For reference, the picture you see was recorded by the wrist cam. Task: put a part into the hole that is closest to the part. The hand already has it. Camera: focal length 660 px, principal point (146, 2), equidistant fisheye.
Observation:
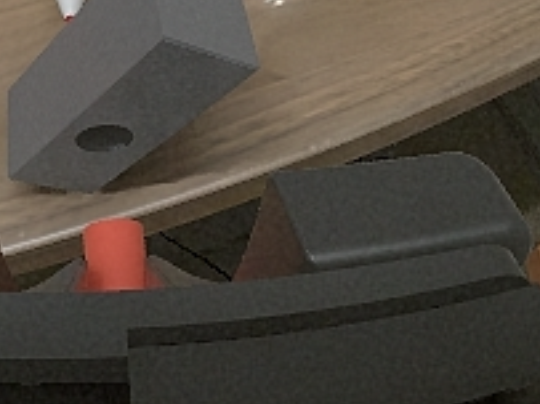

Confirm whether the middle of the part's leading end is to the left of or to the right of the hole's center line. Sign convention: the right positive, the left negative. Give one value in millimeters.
0.0

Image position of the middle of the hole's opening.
(104, 139)

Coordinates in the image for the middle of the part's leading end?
(112, 228)

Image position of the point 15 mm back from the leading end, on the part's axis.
(117, 284)

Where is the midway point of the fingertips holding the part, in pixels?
(113, 270)

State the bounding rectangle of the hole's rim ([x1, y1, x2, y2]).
[74, 124, 133, 152]

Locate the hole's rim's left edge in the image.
(74, 141)

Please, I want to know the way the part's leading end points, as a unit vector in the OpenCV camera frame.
[-0.10, -0.77, 0.63]

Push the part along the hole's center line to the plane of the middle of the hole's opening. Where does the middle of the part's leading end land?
(104, 137)
